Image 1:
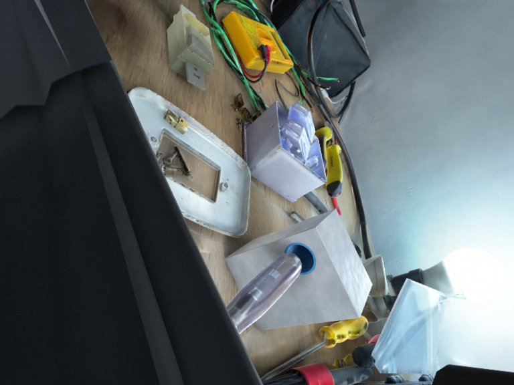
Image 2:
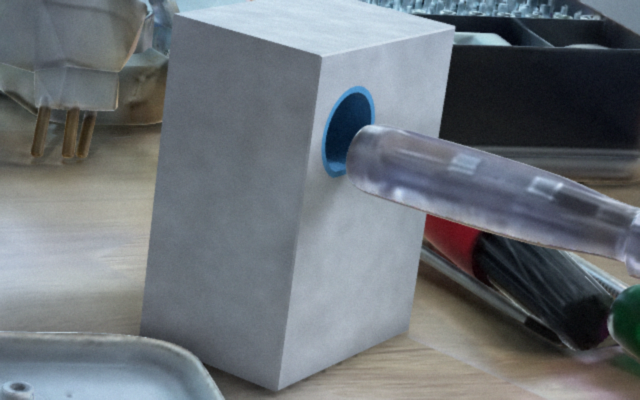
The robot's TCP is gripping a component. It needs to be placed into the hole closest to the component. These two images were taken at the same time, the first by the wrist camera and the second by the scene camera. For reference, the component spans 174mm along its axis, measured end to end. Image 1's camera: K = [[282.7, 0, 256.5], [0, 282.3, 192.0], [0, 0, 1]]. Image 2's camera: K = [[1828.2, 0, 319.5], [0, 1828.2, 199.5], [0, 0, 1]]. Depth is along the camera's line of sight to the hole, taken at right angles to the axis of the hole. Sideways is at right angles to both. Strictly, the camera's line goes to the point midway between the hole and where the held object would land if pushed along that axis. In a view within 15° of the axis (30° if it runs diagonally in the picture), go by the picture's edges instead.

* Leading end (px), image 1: x=292, y=262
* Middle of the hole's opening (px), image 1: x=299, y=258
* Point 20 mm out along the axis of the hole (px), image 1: x=286, y=272
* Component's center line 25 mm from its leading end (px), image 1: x=274, y=280
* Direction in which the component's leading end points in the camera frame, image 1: [0.52, -0.20, 0.83]
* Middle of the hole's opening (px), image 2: x=348, y=132
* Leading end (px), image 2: x=358, y=153
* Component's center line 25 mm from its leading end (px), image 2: x=448, y=181
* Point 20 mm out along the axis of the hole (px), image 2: x=420, y=154
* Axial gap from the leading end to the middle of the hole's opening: 3 mm
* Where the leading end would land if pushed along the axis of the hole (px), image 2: x=346, y=149
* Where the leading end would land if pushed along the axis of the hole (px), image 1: x=294, y=260
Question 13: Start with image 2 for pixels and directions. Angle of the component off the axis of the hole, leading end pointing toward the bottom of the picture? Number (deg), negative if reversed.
0
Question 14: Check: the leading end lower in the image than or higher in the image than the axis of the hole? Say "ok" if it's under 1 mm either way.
Lower
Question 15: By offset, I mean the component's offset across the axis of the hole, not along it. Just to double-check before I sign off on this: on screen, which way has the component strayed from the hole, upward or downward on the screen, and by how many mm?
Downward, 4 mm
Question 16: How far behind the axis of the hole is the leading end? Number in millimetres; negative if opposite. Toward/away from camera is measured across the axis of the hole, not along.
1
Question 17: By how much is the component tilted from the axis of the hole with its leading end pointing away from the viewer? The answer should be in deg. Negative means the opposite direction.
1
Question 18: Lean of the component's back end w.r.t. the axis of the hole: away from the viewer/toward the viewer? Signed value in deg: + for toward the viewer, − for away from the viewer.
1
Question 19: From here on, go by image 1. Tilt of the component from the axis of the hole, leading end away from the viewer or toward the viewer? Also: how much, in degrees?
1° away
